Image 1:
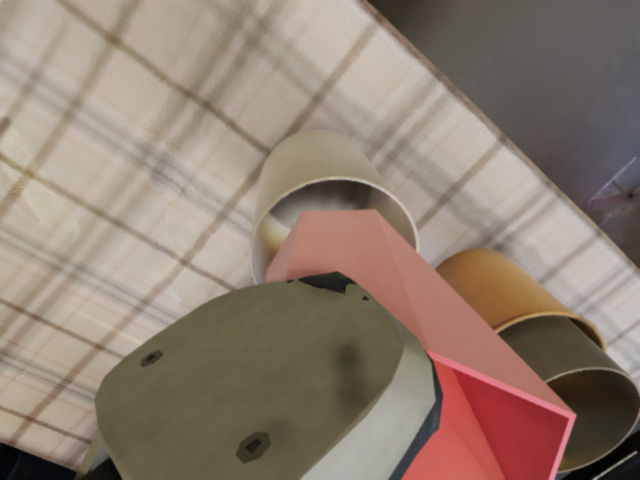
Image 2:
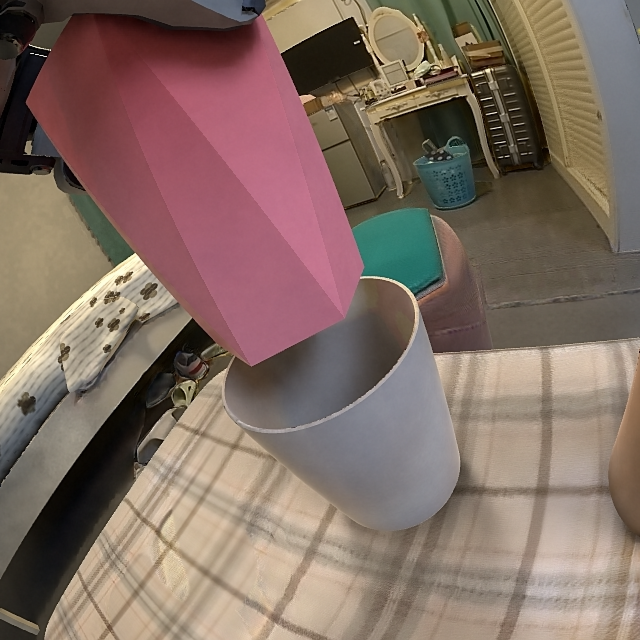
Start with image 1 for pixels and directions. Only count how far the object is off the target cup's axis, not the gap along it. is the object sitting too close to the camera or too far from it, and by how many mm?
too close to the camera, 4 mm
